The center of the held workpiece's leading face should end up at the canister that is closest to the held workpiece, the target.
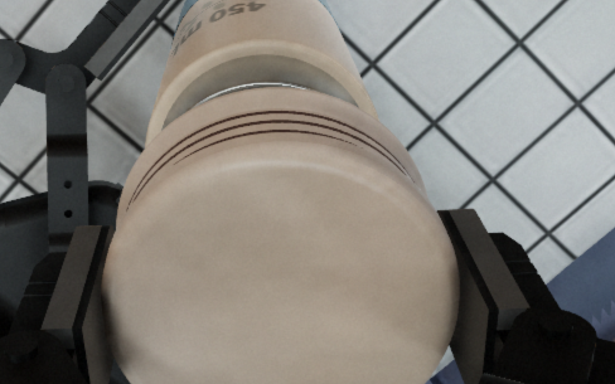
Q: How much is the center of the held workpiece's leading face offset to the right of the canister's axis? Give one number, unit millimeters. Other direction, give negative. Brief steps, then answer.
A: Leading end at [273, 233], canister at [266, 194]
Gap along the axis ≈ 31.8 mm
Pushed straight on, it lands at [268, 176]
Its miss has a component of 2.9 px to the right
Scale that way ≈ 4.15 px/mm
Offset = 2.9 / 4.15 = 0.7 mm
So: 0.7

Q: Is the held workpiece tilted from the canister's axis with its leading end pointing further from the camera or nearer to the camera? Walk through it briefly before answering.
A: If it were straight, the held workpiece would be seen about 26° from end-on
It's seen about 29° from end-on
Its tail end leans 29 - 26 = 3° further from the camera, so its leading end points nearer to the camera
So: Nearer

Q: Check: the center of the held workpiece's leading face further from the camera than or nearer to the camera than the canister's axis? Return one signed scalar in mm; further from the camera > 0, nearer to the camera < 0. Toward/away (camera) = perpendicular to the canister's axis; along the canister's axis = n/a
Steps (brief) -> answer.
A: Leading end at [273, 233], canister at [266, 194]
Gap along the axis ≈ 31.8 mm
Pushed straight on, it lands at [268, 176]
Its miss has a component of 17.3 px nearer to the camera
Scale that way ≈ 3.83 px/mm
Offset = 17.3 / 3.83 = 4.5 mm
So: -4.5

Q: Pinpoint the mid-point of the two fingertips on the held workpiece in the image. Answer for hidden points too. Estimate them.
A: [275, 259]

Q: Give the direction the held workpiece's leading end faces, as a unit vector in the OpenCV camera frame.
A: [-0.02, -0.45, 0.89]

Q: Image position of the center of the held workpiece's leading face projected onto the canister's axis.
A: [271, 253]
